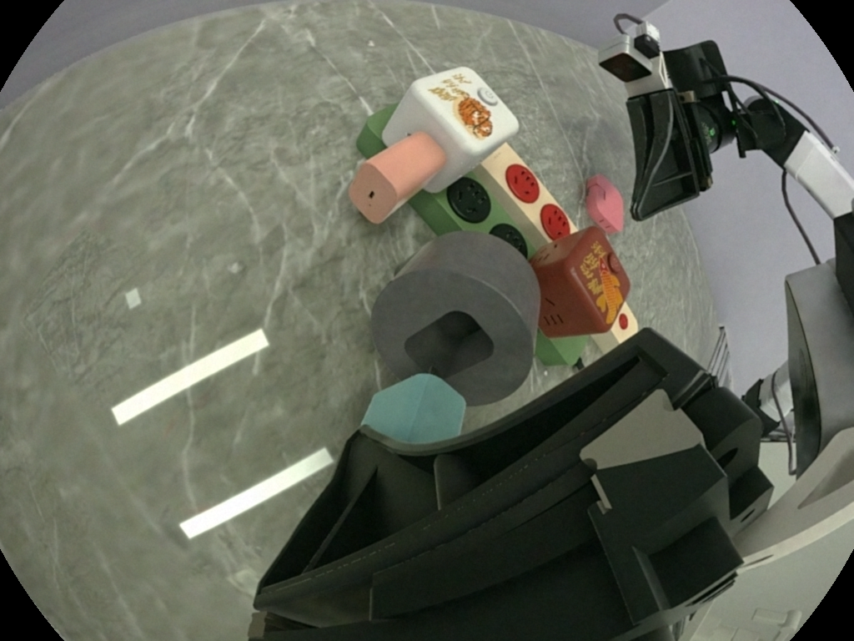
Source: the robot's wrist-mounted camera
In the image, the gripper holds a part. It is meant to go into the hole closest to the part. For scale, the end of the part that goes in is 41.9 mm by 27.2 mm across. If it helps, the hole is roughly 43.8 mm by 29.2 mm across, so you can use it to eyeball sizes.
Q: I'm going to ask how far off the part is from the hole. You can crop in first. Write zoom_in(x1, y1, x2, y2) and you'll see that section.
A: zoom_in(320, 270, 540, 490)
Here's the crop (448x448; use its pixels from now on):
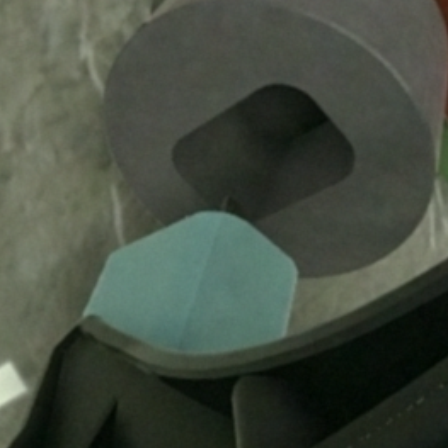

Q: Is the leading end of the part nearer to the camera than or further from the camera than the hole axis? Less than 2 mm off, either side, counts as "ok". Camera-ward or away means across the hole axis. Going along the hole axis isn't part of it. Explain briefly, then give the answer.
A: Leading end at (217, 211), hole at (259, 159)
Gap along the axis ≈ 12.8 mm
Pushed straight in, it lands at (235, 176)
Its miss has a component of 25.7 px further from the camera
Scale that way ≈ 3.09 px/mm
Offset = 25.7 / 3.09 = 8.3 mm
Final answer: Further

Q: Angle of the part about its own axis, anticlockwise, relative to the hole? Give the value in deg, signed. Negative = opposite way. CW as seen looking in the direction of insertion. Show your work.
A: Across its leading end, its midline runs from (207, 203) to (226, 219)
Matched to the hole, that would run from (207, 203) to (227, 219)
So it's rolled about 1° clockwise
Final answer: -1

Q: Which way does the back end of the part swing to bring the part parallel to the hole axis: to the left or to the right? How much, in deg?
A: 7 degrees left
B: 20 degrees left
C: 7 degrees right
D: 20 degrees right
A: A

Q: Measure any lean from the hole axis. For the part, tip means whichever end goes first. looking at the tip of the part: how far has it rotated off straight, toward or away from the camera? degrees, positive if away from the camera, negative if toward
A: -5°

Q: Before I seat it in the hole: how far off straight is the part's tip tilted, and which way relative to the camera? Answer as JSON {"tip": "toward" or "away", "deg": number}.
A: {"tip": "toward", "deg": 5}

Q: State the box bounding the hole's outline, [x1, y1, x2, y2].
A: [171, 84, 354, 221]

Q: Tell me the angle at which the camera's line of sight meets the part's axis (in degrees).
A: 52 degrees

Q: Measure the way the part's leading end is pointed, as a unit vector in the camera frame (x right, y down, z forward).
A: [0.24, -0.64, 0.73]
